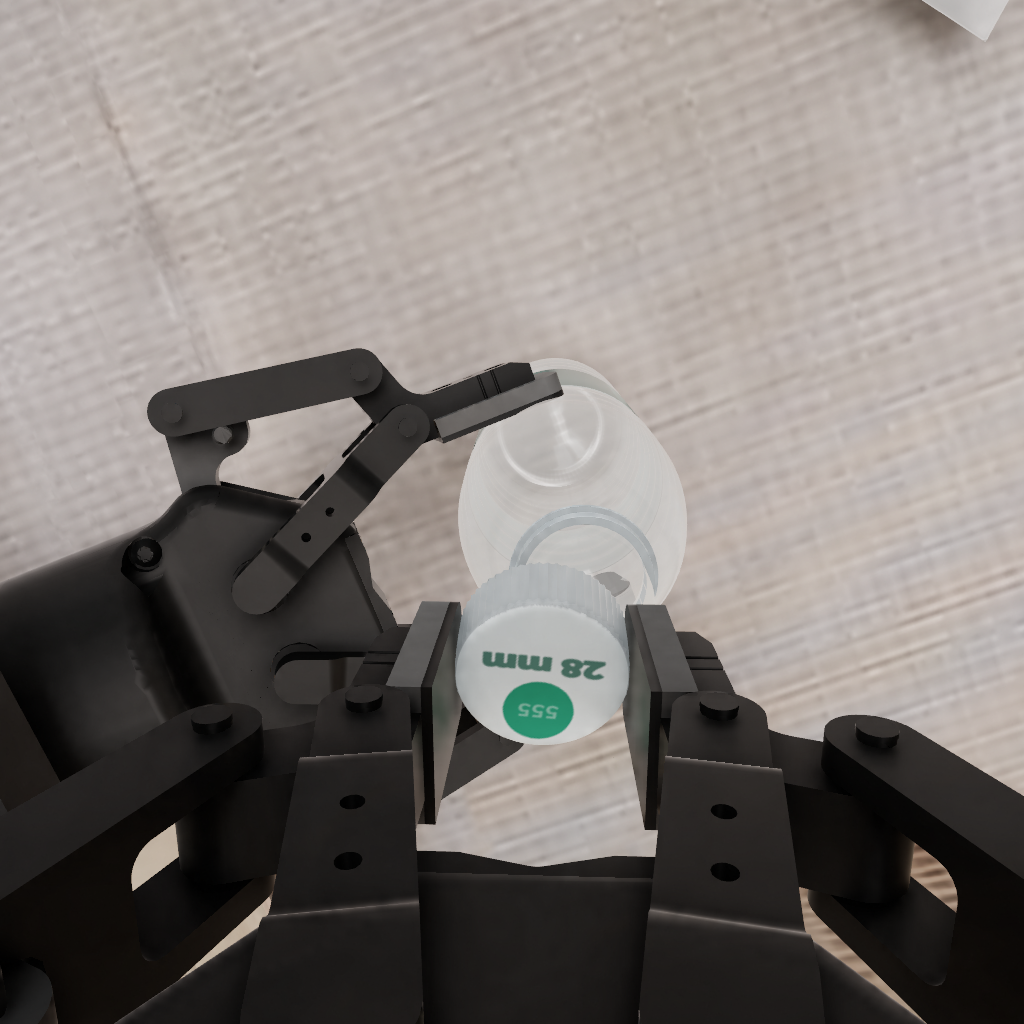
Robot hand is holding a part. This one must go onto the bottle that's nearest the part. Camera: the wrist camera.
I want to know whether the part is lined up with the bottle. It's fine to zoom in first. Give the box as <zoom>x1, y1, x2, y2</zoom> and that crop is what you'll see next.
<zoom>360, 380, 770, 790</zoom>
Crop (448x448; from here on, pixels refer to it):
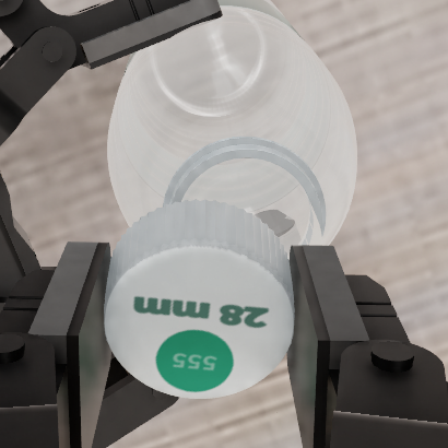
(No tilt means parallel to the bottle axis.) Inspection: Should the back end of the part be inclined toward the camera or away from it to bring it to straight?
The back end should be inclined 12° toward the camera.
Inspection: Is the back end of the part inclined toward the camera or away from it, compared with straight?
The back end is inclined 12° away from the camera.
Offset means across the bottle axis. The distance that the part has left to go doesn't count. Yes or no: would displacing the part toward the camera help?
Yes
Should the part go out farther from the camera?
No
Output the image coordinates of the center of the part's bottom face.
[199, 278]
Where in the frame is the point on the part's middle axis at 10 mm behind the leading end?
[199, 313]
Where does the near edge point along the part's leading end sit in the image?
[187, 198]
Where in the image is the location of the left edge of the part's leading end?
[109, 286]
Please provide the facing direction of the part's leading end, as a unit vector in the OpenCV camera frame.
[0.04, -0.43, 0.90]
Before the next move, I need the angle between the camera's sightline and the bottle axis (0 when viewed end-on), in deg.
20°
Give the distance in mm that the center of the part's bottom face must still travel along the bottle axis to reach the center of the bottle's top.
10.9 mm
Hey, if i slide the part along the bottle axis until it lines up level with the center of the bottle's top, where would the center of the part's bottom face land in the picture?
[198, 256]
